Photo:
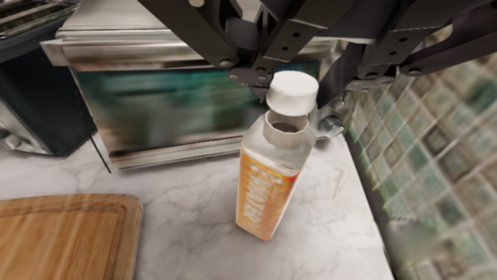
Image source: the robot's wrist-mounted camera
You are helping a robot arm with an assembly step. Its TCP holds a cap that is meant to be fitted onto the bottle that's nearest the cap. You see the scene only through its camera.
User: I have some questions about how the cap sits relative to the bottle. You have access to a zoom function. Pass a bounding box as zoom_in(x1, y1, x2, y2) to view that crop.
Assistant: zoom_in(220, 50, 320, 150)
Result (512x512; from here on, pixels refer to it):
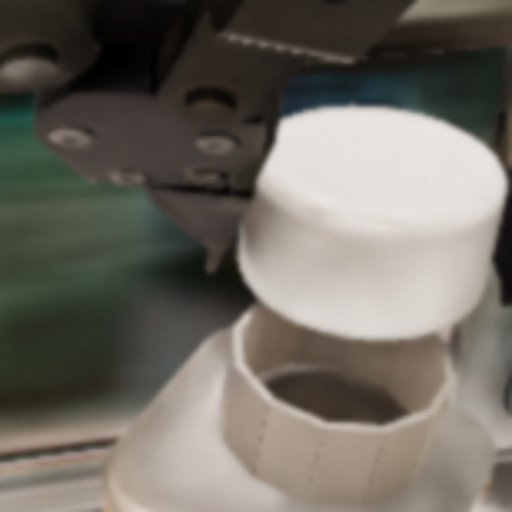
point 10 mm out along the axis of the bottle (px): (356, 305)
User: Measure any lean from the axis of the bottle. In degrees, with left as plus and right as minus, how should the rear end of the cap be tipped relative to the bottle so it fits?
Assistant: -4°
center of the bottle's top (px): (343, 354)
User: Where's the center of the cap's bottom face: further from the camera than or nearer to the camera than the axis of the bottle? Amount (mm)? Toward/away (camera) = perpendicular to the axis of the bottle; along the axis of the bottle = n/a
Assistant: 17.7 mm further
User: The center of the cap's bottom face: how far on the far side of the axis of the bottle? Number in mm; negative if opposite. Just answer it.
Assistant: 17.7
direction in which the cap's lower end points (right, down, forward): [-0.03, 0.74, 0.68]
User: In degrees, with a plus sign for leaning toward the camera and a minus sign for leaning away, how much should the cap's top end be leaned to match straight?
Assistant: +2°
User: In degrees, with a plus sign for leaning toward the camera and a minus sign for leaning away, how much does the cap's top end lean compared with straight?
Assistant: -2°
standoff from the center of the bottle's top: 4.4 mm
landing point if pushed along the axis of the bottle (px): (354, 291)
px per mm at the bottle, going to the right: 6.2
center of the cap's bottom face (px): (359, 271)
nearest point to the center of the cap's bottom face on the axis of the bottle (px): (348, 333)
